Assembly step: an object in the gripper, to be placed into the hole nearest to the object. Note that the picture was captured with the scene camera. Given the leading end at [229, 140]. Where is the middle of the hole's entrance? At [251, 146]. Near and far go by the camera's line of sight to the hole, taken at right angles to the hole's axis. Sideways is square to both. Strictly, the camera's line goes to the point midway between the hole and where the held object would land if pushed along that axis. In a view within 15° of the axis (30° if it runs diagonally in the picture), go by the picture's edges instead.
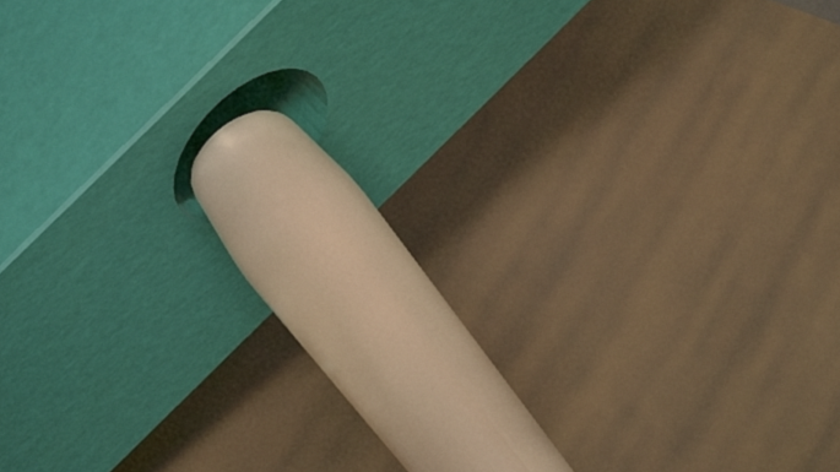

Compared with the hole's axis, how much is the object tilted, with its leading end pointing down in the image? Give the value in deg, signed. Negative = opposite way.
-6

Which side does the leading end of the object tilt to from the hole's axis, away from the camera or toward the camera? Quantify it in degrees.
toward, 10°

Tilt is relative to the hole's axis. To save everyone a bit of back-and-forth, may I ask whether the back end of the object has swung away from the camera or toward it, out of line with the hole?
Away

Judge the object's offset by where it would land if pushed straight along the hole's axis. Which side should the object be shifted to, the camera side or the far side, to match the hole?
The far side, 7.0 mm.
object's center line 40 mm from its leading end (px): [435, 400]
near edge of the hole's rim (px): [212, 108]
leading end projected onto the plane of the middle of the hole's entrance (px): [220, 130]
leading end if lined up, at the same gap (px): [261, 156]
